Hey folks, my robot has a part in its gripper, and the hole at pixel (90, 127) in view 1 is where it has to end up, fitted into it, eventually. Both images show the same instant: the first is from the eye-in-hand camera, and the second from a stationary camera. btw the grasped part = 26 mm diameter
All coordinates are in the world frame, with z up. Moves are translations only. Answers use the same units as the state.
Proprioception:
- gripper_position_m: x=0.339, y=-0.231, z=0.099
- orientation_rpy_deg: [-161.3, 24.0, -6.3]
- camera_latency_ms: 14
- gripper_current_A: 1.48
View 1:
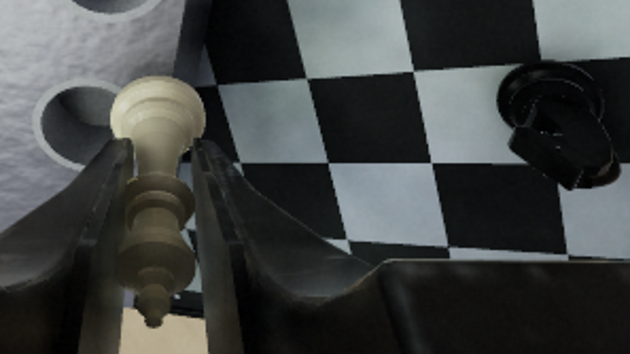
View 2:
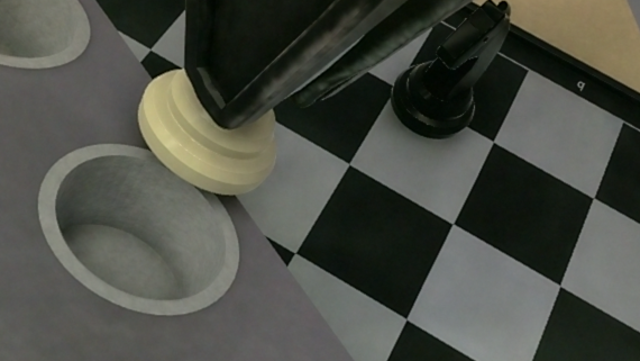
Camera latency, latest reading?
14 ms
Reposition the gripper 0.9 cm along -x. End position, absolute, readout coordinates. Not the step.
x=0.330, y=-0.231, z=0.099
